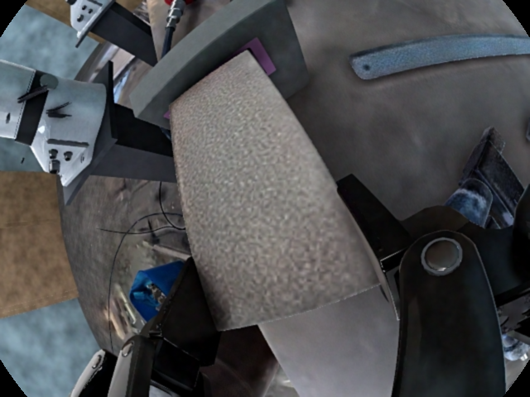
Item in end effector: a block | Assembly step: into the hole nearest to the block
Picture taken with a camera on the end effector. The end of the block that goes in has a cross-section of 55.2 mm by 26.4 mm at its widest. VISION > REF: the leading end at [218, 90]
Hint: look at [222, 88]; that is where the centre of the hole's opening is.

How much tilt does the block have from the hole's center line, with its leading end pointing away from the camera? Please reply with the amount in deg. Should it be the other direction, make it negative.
14.4

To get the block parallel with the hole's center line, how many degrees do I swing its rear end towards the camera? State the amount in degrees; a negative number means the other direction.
-14.4

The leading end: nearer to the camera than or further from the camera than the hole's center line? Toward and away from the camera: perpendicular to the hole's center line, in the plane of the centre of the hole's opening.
Nearer

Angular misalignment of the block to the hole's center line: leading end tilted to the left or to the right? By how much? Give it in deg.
Right, 9.1°

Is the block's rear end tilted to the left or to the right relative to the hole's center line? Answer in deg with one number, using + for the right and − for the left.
-9.1

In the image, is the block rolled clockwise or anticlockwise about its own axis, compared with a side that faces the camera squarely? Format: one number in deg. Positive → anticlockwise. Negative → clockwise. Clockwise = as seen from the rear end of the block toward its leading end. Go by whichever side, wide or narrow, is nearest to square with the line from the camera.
21.3

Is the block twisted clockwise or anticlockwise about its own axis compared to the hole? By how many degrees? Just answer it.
Clockwise, 1.3°
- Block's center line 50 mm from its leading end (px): [238, 155]
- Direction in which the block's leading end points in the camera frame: [-0.31, -0.87, 0.39]
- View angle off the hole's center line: 48.9°
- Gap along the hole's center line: 8.9 mm
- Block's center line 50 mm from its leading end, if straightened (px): [262, 156]
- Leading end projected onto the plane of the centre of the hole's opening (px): [212, 81]
